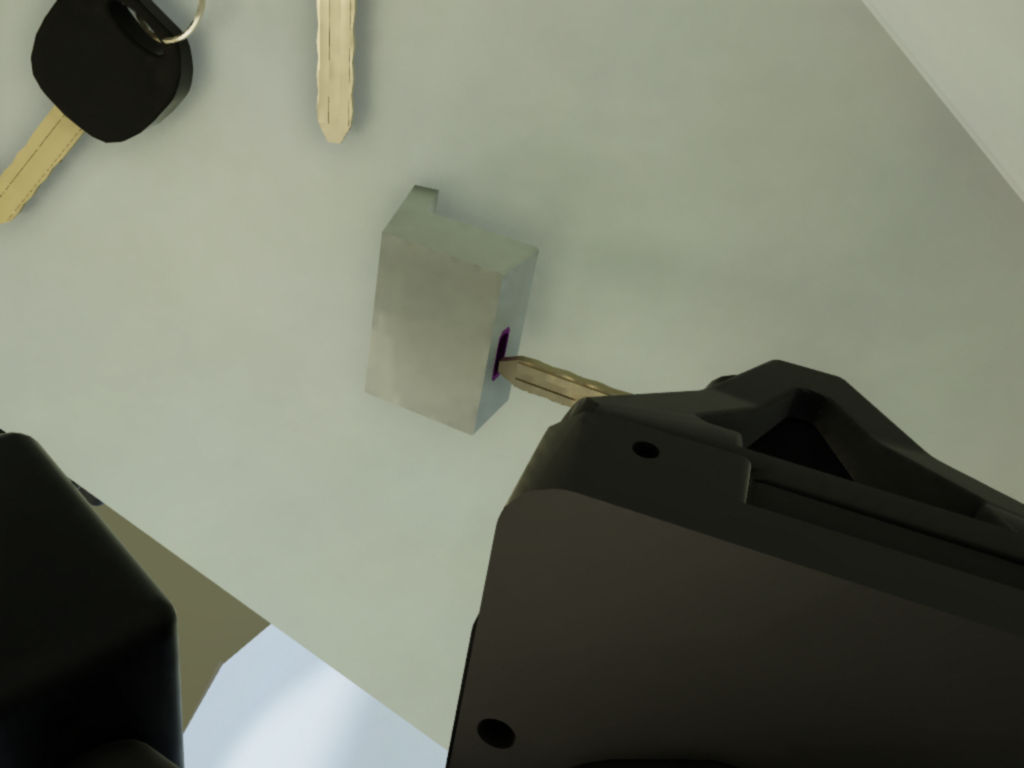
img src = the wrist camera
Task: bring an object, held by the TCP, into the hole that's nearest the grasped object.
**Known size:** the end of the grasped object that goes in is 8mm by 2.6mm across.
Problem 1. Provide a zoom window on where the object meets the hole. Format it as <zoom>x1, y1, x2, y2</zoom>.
<zoom>450, 250, 630, 430</zoom>
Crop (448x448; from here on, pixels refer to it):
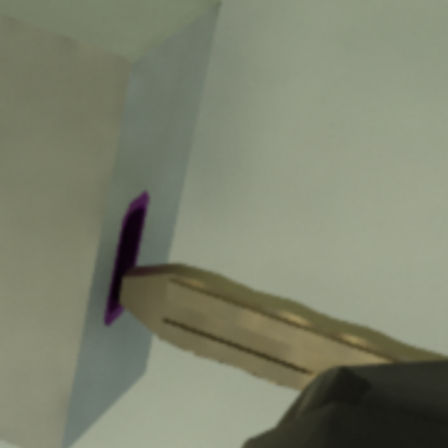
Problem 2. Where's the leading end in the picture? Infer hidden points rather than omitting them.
(124, 285)
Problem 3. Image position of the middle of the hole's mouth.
(126, 259)
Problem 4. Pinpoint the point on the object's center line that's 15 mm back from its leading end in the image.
(291, 346)
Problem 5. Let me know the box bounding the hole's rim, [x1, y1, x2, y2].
[108, 204, 143, 312]
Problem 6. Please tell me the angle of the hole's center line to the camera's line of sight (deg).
73°
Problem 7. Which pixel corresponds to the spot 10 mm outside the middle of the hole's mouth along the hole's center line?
(233, 299)
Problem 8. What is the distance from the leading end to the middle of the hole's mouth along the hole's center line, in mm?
1 mm
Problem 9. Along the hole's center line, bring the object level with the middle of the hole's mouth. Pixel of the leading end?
(111, 280)
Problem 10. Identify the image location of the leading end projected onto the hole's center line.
(139, 264)
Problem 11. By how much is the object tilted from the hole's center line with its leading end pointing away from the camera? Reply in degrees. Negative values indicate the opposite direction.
-4
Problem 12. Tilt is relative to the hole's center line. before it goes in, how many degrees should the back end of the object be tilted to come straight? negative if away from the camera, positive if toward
+4°
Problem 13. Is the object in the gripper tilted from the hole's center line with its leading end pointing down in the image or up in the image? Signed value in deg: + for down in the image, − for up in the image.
1
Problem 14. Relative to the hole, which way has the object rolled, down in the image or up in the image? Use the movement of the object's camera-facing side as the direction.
down
